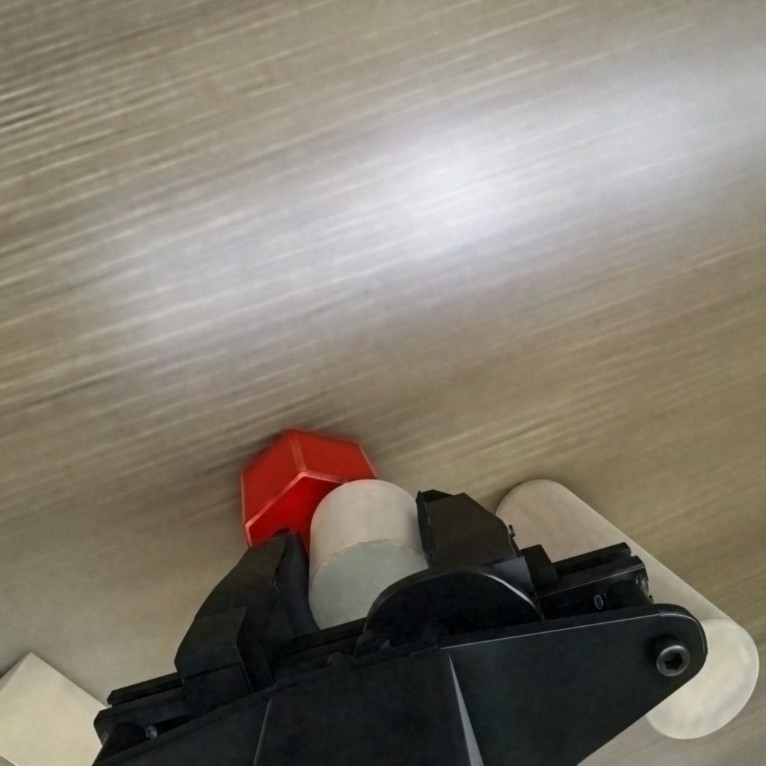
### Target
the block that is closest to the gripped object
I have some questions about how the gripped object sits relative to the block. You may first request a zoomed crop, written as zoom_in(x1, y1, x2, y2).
zoom_in(170, 340, 570, 740)
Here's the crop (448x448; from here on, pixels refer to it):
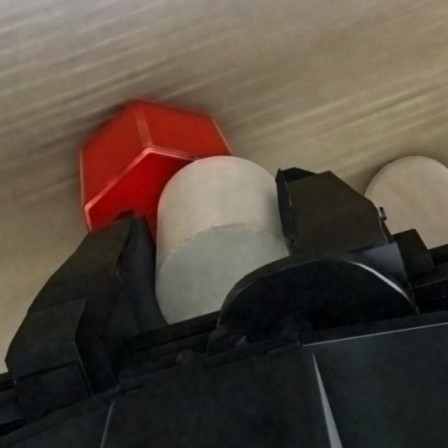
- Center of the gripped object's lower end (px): (222, 211)
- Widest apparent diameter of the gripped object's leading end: 128 px
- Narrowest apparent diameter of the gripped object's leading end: 110 px
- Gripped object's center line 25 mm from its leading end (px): (227, 277)
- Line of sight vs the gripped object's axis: 31 degrees
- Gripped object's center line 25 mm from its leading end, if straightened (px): (243, 263)
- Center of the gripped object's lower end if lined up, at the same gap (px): (173, 238)
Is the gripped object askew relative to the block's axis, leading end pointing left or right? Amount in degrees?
Right, 9 degrees
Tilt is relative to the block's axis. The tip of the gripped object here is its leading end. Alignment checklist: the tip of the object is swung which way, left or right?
right
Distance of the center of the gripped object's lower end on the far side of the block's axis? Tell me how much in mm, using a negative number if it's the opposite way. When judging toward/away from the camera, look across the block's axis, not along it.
-2
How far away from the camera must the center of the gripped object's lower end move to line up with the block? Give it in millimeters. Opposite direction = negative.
2
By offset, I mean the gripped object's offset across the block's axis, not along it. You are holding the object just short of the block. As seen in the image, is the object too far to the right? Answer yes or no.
Yes
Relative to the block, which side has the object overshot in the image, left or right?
Right
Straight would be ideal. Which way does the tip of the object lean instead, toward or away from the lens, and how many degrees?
Toward the lens, 5°
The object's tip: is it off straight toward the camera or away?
Toward, by 5°.
